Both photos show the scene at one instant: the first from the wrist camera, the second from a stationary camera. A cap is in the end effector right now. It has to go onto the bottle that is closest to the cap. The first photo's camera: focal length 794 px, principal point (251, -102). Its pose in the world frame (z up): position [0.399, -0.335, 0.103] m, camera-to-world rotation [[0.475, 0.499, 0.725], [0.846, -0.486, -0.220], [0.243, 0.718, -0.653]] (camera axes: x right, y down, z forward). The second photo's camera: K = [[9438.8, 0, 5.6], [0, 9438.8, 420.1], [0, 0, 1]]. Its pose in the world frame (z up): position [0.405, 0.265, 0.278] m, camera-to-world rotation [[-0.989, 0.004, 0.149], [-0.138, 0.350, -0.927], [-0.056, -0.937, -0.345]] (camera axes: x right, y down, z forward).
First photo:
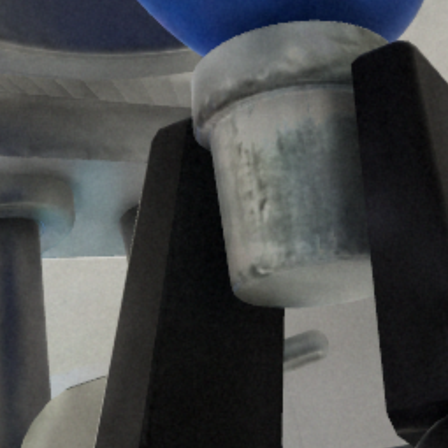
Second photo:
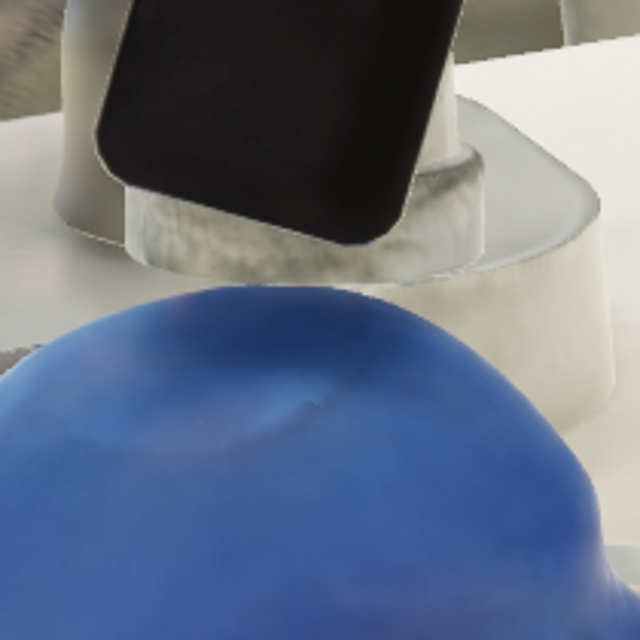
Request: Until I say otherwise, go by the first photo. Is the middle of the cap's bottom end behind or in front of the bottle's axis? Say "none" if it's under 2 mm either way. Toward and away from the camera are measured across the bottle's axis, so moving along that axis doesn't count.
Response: in front
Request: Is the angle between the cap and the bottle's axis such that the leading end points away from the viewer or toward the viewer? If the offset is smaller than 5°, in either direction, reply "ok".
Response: ok
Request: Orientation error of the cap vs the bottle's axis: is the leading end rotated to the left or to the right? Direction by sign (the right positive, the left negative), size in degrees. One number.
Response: 9
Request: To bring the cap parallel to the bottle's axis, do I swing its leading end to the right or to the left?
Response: left
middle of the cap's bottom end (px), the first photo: (294, 73)
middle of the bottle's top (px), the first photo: (315, 53)
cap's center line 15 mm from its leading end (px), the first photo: (310, 195)
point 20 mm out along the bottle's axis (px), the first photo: (368, 205)
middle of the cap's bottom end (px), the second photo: (304, 253)
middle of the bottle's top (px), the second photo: (255, 305)
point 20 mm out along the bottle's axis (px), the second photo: (242, 36)
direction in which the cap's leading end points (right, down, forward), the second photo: [0.00, 0.98, 0.20]
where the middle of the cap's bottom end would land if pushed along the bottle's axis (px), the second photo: (306, 293)
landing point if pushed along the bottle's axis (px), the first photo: (287, 52)
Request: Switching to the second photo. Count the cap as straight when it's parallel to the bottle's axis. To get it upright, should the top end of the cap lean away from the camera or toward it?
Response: toward
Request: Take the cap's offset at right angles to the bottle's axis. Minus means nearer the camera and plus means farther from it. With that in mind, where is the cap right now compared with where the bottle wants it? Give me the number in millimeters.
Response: +2.0 mm
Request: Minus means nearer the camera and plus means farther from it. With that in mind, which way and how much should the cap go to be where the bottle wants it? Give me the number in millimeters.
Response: -2.0 mm
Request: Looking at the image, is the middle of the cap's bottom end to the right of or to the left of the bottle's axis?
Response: right
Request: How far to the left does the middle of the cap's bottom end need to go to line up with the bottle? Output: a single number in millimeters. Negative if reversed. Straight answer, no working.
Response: 3.6
